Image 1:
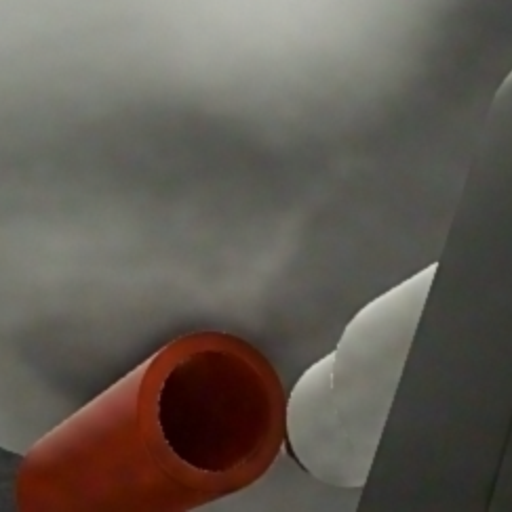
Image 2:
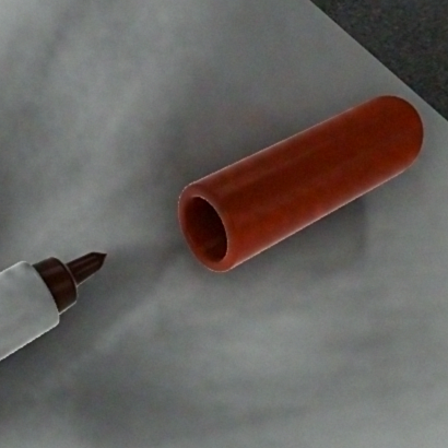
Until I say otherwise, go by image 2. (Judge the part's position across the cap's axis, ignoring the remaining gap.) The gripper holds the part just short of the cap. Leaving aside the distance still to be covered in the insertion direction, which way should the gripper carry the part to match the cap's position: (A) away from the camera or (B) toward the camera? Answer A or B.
A
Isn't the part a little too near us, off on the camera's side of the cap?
Yes
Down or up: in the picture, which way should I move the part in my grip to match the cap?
down
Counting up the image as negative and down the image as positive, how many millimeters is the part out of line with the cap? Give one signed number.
-4 mm
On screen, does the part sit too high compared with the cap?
Yes
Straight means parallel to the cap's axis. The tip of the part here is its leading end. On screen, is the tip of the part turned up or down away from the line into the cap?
up
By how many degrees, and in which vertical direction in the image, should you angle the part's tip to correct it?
3.0° down
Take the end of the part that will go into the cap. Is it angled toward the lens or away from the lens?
Away from the lens
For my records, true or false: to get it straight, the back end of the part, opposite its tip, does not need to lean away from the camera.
False
